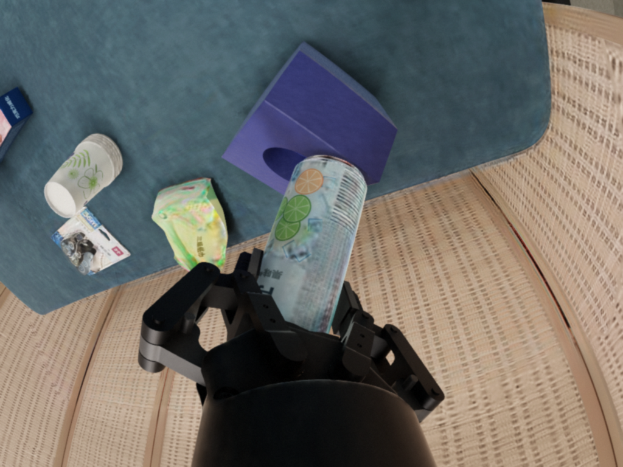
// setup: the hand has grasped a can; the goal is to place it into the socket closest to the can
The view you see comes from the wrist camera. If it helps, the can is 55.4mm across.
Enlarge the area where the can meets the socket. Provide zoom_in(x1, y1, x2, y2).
zoom_in(250, 140, 530, 420)
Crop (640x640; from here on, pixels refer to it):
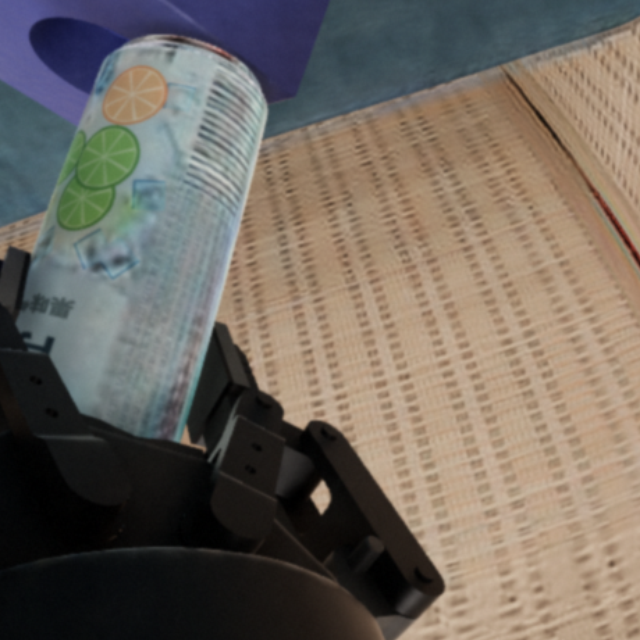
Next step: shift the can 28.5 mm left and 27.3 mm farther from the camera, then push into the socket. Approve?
Not yet. Swing the can's rear end 5° left and 5° farther from the camera, pivoting on its leading end. Then make that move, and slide it straight in.
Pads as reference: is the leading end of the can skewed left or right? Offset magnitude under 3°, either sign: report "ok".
ok
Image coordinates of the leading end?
(187, 81)
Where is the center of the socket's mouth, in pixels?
(101, 67)
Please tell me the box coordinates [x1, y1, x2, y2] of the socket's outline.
[29, 17, 176, 111]
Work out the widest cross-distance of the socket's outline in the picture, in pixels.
161 px
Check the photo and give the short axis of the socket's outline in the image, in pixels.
67 px
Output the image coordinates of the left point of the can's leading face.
(114, 53)
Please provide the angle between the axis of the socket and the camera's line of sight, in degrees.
66°
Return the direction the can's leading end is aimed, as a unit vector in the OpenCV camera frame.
[0.28, -0.90, 0.33]
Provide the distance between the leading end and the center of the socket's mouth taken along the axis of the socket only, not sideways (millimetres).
3.8 mm
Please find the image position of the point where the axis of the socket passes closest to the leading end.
(97, 75)
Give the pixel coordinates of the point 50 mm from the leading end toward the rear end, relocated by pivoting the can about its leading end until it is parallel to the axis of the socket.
(126, 217)
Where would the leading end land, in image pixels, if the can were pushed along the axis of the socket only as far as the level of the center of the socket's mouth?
(191, 71)
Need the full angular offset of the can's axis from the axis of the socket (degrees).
8°
